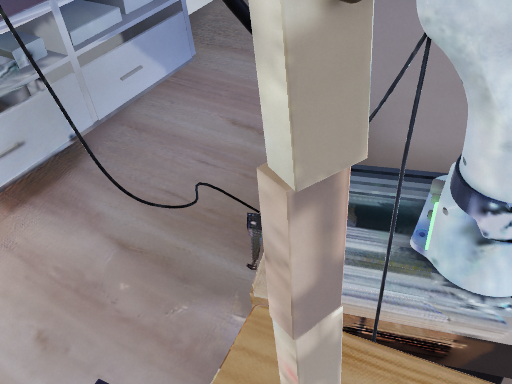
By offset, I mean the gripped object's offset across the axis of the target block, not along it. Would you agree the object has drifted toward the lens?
Yes
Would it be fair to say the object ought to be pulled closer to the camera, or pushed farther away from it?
pushed
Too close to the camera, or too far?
Too close.
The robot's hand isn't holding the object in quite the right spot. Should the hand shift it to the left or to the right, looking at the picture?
It should shift it to the left.
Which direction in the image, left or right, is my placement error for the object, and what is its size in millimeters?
Right, 3.9 mm
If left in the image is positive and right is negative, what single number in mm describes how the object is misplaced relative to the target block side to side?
-3.9 mm
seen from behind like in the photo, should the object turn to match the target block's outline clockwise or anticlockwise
anticlockwise
